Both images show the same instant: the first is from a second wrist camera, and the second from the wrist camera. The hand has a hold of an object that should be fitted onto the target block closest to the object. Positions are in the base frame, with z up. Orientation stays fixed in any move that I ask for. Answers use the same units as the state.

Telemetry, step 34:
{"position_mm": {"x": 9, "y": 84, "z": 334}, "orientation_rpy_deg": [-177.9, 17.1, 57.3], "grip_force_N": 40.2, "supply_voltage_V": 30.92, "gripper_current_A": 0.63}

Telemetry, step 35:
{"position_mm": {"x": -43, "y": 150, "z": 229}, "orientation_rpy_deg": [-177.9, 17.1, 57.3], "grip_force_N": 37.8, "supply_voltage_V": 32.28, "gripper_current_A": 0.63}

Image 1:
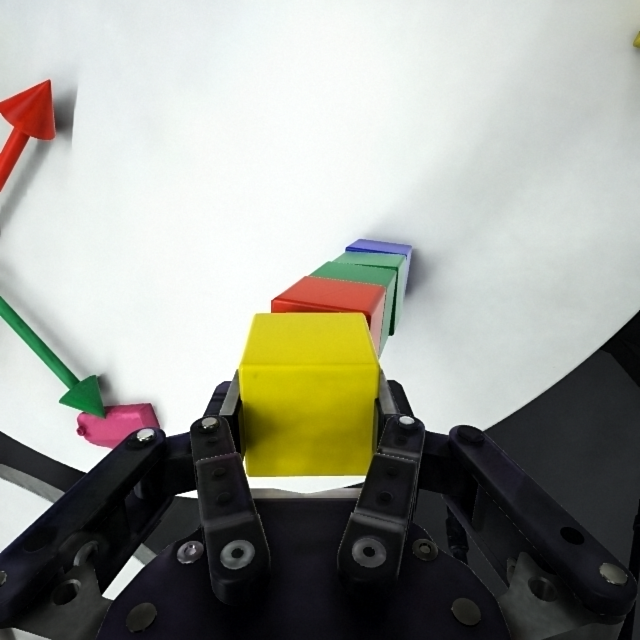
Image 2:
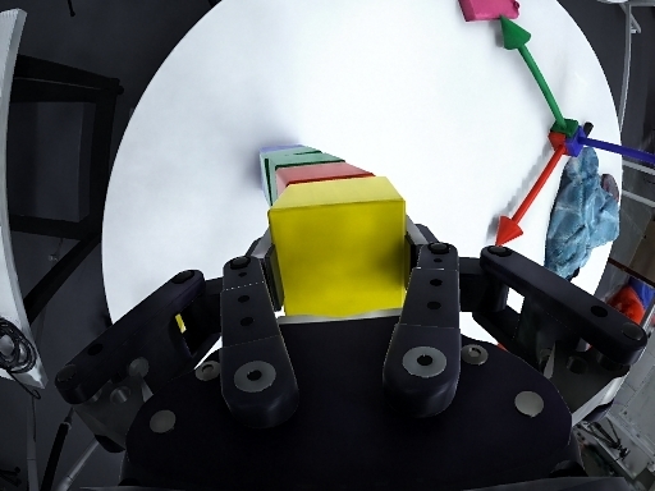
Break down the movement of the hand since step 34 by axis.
{"x": -52, "y": 66, "z": -105}
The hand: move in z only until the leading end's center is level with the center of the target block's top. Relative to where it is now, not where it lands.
{"x": 0, "y": 0, "z": -9}
